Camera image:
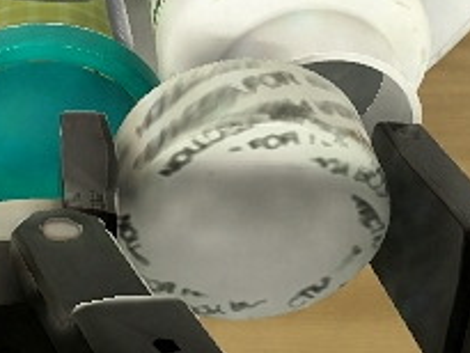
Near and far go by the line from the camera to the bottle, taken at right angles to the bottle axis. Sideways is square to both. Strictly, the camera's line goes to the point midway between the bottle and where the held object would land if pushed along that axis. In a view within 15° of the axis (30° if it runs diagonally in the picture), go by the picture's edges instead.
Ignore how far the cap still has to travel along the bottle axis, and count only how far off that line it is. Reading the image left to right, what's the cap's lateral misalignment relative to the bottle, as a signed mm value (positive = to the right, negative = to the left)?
-13.1 mm

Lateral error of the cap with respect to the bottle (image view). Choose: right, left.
Left

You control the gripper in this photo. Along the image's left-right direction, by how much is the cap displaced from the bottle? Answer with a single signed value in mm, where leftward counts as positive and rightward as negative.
+13.1 mm
